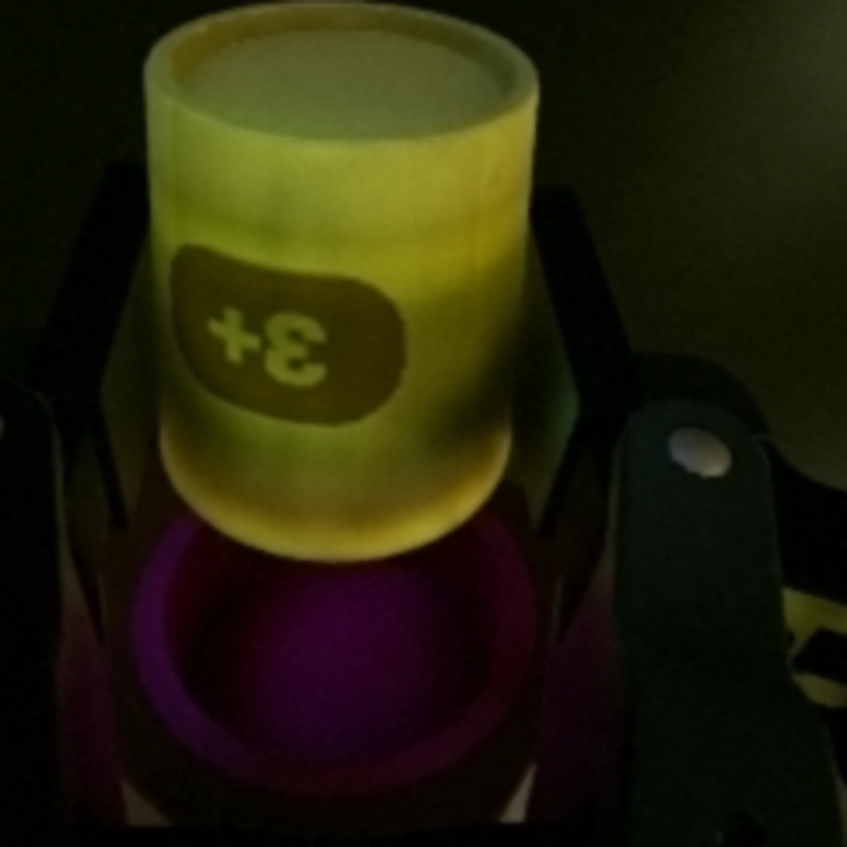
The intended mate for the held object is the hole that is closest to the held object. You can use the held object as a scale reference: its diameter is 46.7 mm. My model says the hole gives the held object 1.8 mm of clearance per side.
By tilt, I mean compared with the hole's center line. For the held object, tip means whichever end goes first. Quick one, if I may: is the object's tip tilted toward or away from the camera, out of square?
Away
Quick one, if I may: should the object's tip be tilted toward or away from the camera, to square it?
Toward
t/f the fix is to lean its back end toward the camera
false
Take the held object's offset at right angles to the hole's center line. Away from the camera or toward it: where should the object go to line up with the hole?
Toward it
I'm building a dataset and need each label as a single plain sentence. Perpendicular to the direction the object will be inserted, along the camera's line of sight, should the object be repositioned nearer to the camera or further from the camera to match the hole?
It should be repositioned nearer to the camera.
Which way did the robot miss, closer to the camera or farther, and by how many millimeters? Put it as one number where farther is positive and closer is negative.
+8 mm
